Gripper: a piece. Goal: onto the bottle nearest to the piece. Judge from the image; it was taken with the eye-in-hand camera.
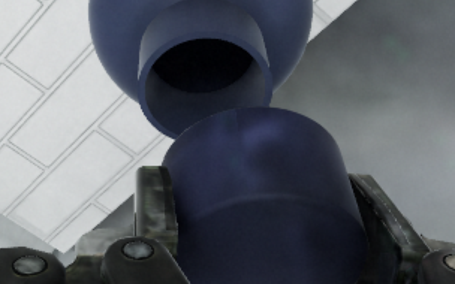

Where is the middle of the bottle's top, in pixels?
[204, 91]
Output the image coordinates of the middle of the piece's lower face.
[249, 172]
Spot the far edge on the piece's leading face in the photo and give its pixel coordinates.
[254, 231]
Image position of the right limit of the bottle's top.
[273, 83]
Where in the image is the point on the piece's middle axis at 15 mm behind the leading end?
[257, 220]
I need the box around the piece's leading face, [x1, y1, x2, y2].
[160, 104, 341, 231]
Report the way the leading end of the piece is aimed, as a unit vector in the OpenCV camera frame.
[0.04, -0.65, 0.76]
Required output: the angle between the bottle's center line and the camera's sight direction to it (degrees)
32
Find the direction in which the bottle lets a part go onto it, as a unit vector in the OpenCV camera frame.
[0.08, -0.55, 0.83]
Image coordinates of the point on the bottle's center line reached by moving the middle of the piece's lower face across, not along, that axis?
[209, 161]
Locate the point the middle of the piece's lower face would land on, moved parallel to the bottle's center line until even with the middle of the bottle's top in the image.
[238, 102]
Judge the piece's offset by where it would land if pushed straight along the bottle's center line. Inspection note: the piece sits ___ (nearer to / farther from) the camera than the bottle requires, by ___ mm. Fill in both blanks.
Farther from, 4.7 mm
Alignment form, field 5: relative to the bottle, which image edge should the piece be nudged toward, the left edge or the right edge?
Left edge
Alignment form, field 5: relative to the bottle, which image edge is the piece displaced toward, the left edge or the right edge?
Right edge
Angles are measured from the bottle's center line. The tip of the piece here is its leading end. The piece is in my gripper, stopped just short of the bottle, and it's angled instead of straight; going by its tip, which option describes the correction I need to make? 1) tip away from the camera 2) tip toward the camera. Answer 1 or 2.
1
